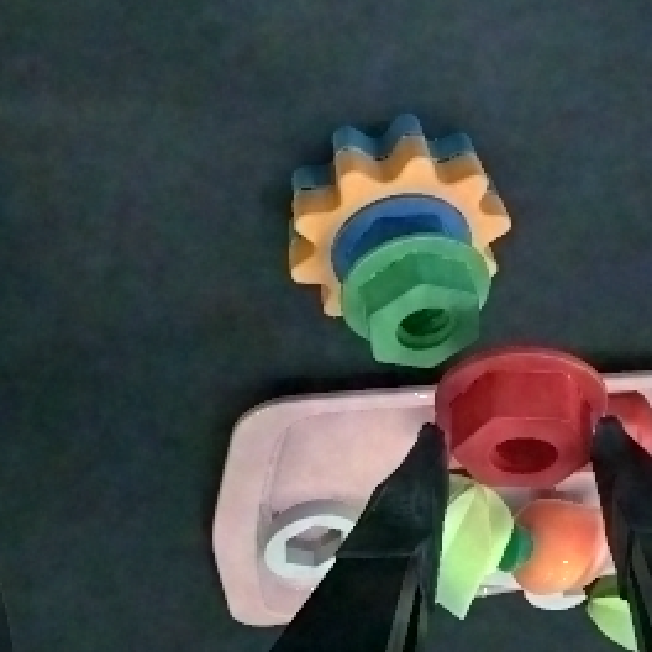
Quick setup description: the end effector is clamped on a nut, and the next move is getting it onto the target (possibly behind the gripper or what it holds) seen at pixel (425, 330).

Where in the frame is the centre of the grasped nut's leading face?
(520, 398)
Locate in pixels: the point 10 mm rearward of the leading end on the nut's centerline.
(522, 443)
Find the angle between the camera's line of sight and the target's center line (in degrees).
49 deg
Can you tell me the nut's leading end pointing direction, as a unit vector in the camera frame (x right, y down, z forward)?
[0.00, -0.66, 0.75]
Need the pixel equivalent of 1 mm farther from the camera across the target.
3.1
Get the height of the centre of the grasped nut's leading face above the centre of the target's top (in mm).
20 mm
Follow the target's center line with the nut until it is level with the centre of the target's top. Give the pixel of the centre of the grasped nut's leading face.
(494, 325)
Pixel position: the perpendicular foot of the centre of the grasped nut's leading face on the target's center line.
(444, 405)
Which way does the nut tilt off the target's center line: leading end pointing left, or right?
Right
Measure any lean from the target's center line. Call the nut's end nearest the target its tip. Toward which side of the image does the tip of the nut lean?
Right
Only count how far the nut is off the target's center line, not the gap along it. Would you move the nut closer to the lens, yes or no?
Yes
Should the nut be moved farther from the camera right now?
No
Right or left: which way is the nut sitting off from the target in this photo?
right
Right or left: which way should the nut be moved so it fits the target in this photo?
left
